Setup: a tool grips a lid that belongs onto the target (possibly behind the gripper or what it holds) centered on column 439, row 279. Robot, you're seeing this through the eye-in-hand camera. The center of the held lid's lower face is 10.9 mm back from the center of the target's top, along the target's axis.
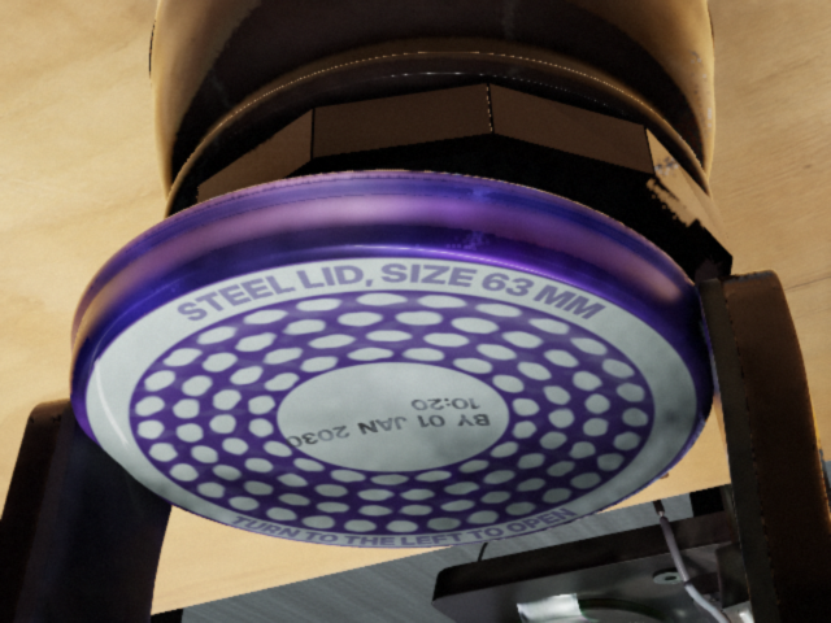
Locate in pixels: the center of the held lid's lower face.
(393, 377)

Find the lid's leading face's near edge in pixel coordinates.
(379, 165)

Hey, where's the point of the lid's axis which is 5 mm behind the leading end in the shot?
(393, 417)

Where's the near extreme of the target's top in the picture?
(440, 69)

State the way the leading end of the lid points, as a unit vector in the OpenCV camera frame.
[0.00, -0.83, 0.56]

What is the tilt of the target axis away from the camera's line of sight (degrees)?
53 deg

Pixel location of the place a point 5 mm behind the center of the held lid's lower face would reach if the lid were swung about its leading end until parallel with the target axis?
(394, 417)

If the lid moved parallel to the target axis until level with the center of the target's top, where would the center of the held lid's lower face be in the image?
(392, 296)

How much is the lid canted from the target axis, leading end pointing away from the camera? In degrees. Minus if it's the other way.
-1

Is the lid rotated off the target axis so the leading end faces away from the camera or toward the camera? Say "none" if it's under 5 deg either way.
none

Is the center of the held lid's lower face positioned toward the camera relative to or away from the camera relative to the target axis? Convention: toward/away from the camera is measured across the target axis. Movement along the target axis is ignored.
Away

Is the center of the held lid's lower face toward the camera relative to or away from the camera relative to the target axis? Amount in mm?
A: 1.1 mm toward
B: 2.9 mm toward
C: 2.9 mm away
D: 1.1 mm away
C

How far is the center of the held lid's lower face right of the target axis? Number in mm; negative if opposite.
-5.4
